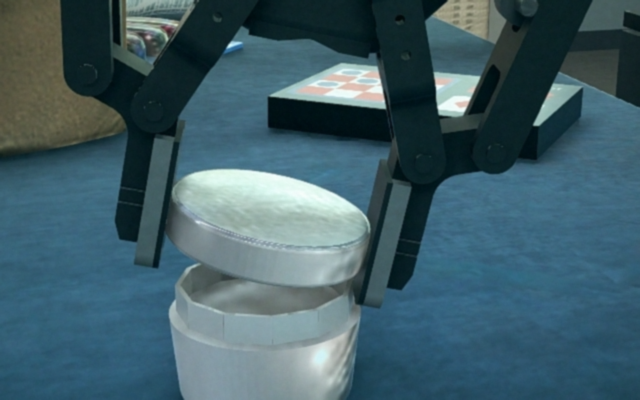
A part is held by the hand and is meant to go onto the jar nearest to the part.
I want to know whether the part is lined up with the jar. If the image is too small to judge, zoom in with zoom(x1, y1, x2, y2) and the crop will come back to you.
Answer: zoom(160, 90, 470, 400)
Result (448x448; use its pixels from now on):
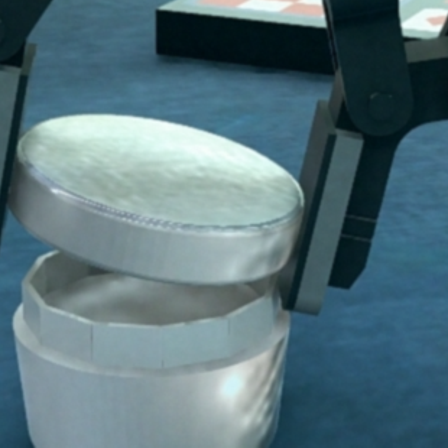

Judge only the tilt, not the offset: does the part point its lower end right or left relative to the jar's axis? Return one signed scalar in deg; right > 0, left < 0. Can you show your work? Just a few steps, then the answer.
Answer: Lower end at [150, 222]
10 mm back along its center line: [160, 174]
If it were straight, that would be at [150, 173]
The difference has a component of 10.6 px right
At about 5.25 px/mm, that's 10.6 / 5.25 = 2.0 mm
Its rear end leans asin(2.0 / 10) = 12° that way, so its lower end points left
=> -12

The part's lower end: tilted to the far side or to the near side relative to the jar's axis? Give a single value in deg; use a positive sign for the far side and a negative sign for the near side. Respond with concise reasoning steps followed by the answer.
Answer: Lower end at [150, 222]
10 mm back along its center line: [160, 174]
If it were straight, that would be at [150, 173]
The difference has a component of 0.6 px to the near side
At about 1.69 px/mm, that's 0.6 / 1.69 = 0.4 mm
Its rear end leans asin(0.4 / 10) = 2° that way, so its lower end points to the far side
=> 2
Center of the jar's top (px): [151, 276]
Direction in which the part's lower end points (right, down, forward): [-0.21, 0.92, 0.33]

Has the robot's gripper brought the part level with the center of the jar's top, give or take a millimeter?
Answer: No
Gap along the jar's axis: 11.3 mm
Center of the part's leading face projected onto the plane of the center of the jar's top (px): [151, 276]
